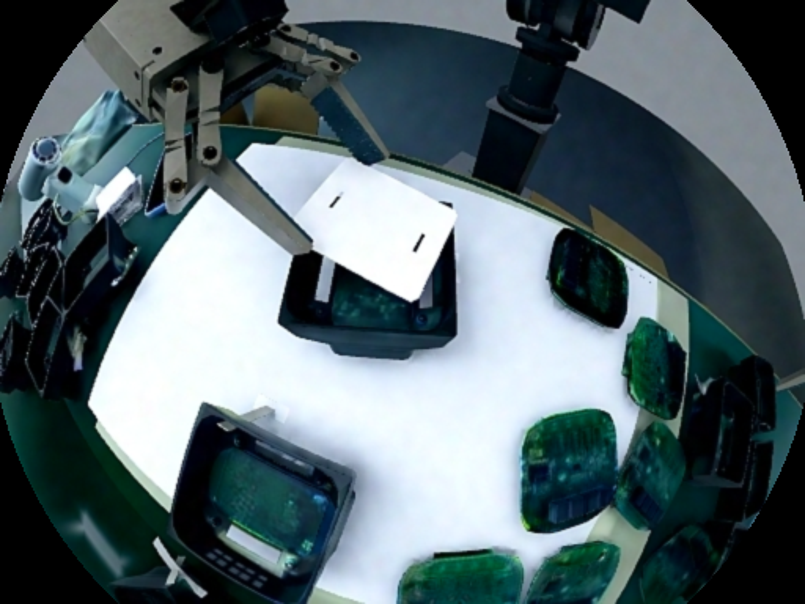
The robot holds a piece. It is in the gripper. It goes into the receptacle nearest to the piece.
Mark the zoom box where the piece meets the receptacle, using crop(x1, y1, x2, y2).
crop(210, 110, 530, 430)
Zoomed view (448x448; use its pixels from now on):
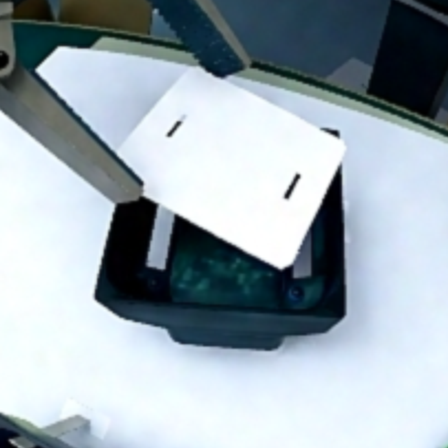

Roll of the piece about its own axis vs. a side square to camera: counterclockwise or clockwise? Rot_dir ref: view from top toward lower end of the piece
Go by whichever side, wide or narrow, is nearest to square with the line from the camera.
Clockwise

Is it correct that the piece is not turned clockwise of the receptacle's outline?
No

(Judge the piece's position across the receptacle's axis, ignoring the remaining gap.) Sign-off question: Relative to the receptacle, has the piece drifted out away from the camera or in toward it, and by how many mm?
Out away from the camera, 15.4 mm

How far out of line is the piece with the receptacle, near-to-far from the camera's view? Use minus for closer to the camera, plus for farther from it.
+15.4 mm

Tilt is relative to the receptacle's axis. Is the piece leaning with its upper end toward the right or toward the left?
Its upper end is leaning toward the right.

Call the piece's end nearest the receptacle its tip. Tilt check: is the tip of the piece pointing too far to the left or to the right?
left

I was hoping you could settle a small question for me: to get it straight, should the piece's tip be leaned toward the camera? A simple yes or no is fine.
Yes

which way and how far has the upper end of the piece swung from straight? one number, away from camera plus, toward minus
-7°
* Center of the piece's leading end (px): (233, 155)
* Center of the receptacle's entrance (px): (227, 202)
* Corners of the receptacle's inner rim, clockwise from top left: (143, 124), (335, 132), (340, 312), (98, 295)
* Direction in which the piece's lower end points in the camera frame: [-0.23, 0.30, 0.93]
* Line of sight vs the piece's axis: 35 degrees
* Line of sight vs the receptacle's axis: 33 degrees
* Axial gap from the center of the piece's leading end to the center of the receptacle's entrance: 9.7 mm
